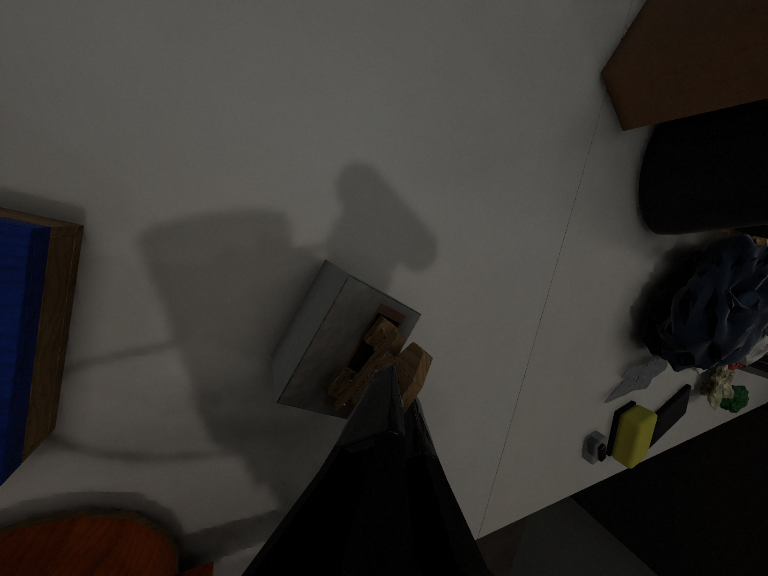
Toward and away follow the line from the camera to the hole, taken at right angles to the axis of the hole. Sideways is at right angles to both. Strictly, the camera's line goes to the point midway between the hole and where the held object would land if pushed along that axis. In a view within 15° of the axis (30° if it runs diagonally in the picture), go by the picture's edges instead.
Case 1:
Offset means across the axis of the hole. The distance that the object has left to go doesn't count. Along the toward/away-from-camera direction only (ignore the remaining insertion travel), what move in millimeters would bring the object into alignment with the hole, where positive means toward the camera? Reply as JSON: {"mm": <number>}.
{"mm": -6}

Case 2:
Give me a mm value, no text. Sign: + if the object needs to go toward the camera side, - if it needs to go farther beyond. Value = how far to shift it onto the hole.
-6

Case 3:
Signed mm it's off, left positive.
1 mm

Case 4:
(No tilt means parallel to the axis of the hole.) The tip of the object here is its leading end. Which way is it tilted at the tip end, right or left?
right

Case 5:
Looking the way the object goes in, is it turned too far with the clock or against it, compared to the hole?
With it
